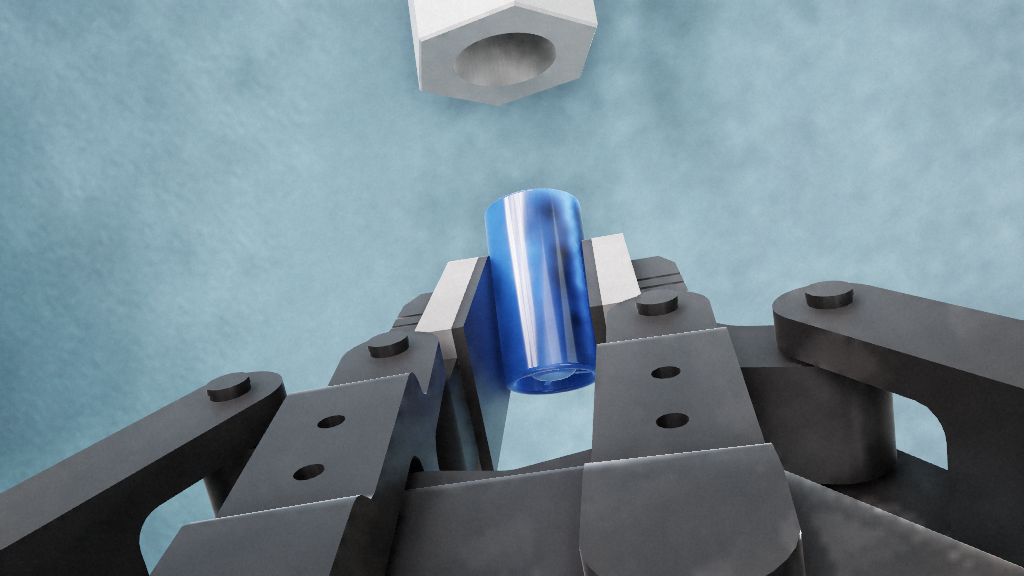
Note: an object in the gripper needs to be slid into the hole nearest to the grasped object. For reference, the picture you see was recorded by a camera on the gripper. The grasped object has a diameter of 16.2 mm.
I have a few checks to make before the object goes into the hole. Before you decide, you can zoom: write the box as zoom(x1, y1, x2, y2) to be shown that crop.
zoom(340, 0, 860, 520)
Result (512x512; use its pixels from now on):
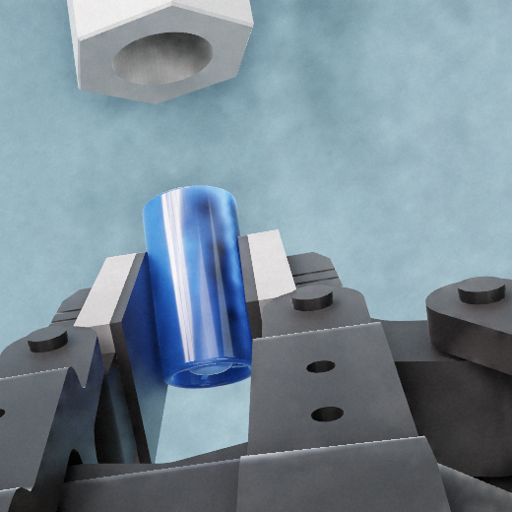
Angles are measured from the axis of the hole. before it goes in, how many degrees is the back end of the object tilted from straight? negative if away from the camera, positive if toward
+7°
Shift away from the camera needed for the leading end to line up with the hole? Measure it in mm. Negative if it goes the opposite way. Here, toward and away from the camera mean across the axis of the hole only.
5
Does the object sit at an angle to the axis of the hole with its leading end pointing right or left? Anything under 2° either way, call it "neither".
neither
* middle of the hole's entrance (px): [162, 59]
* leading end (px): [189, 207]
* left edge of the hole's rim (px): [112, 68]
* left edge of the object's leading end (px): [142, 214]
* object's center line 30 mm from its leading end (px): [211, 374]
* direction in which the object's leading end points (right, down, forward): [-0.11, -0.92, 0.37]
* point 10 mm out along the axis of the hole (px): [170, 108]
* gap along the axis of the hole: 31 mm
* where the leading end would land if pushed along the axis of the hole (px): [163, 45]
